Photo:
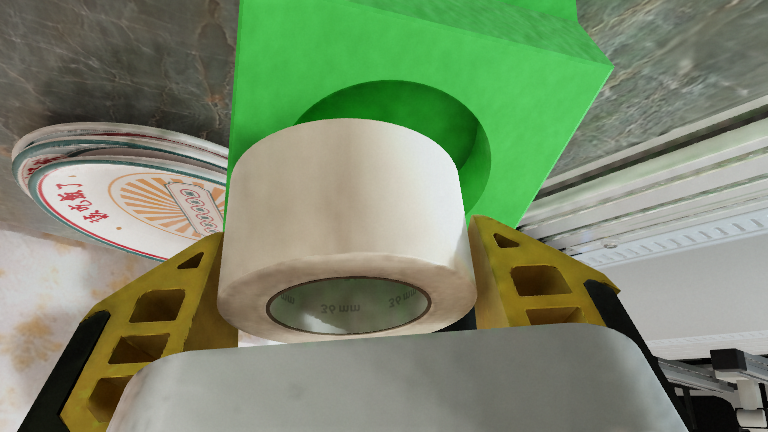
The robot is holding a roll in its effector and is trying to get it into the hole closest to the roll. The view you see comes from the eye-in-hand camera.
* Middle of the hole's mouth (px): [386, 175]
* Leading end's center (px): [346, 192]
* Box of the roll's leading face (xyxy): [230, 117, 457, 243]
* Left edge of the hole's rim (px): [280, 182]
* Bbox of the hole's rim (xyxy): [278, 80, 490, 247]
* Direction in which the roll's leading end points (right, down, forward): [-0.06, -0.86, 0.51]
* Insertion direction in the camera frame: [-0.06, -0.69, 0.73]
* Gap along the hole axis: 11.3 mm
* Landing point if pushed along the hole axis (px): [346, 169]
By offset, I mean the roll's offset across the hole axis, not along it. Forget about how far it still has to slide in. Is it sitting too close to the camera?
Yes
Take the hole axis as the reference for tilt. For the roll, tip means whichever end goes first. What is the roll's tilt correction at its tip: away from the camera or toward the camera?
The tip needs 16° away from the camera.
